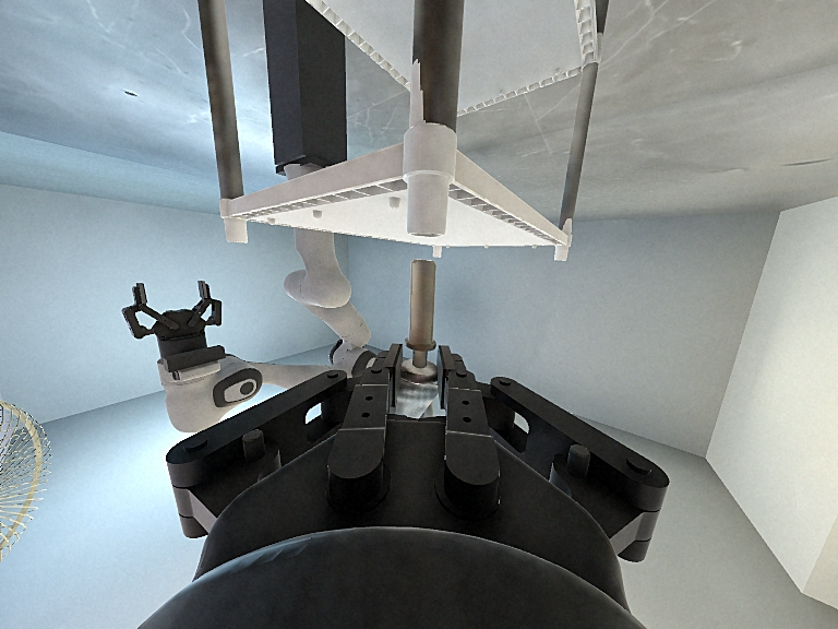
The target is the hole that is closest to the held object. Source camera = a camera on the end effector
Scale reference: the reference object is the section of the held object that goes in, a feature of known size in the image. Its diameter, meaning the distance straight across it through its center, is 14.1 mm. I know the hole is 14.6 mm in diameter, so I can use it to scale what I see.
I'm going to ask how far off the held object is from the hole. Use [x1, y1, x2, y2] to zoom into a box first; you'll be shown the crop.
[340, 200, 500, 360]
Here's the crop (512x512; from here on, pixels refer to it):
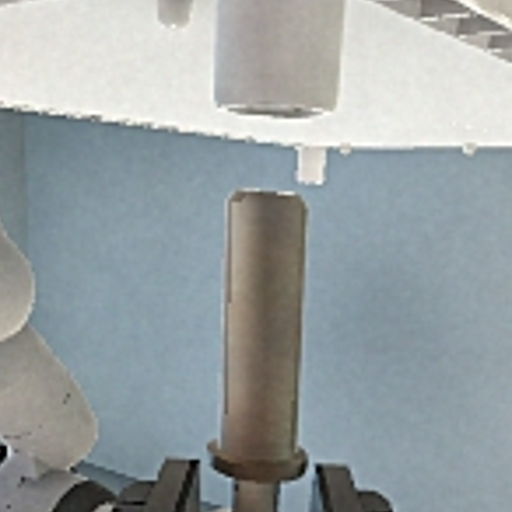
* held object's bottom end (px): (267,189)
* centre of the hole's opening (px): (275,111)
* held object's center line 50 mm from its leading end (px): (248,461)
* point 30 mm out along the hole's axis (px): (266,294)
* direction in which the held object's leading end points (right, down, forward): [0.07, -0.95, -0.31]
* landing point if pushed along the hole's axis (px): (271,111)
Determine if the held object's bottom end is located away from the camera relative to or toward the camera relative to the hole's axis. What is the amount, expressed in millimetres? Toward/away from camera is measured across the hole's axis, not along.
Unclear from this view: somewhere between 14.0 mm toward and 8.0 mm away. A closer look or another angle would help.
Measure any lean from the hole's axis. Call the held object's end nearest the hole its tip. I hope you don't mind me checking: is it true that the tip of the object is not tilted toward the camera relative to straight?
No
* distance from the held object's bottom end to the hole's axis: 0.7 mm
